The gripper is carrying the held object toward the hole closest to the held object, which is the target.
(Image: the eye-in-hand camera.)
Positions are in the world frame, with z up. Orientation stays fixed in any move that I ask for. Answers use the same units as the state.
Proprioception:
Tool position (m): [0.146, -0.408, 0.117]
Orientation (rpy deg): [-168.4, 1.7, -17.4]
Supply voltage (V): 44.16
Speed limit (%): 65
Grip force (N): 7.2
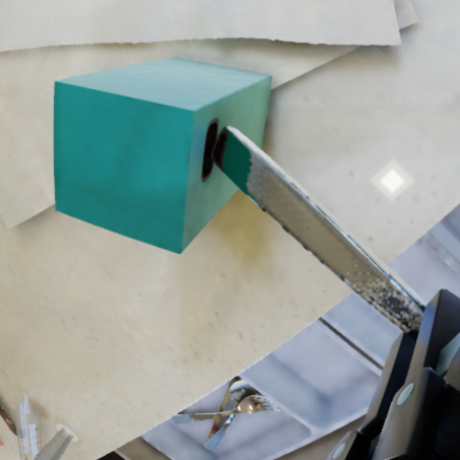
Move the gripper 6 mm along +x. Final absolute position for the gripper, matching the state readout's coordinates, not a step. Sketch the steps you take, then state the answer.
Now at [0.146, -0.408, 0.117]
Move by [0.006, 0.000, 0.000]
x: 0.146 + 0.006 = 0.152
y: -0.408 + 0.000 = -0.408
z: 0.117 + 0.000 = 0.117
So: [0.152, -0.408, 0.117]
